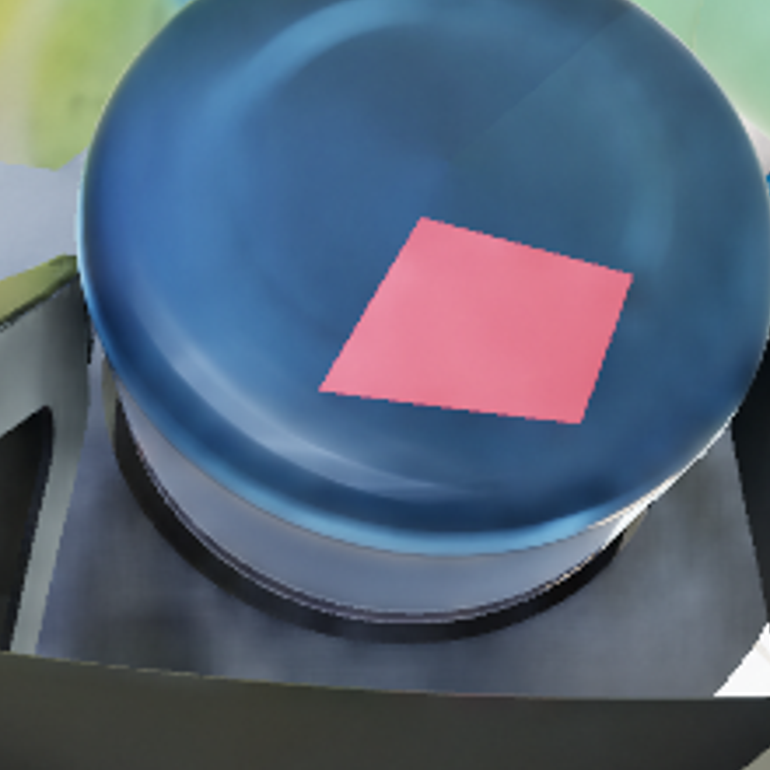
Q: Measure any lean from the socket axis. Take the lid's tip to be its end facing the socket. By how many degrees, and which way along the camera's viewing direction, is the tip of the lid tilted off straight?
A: 8° away from the camera

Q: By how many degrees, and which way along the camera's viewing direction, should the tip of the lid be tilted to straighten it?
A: 8° toward the camera
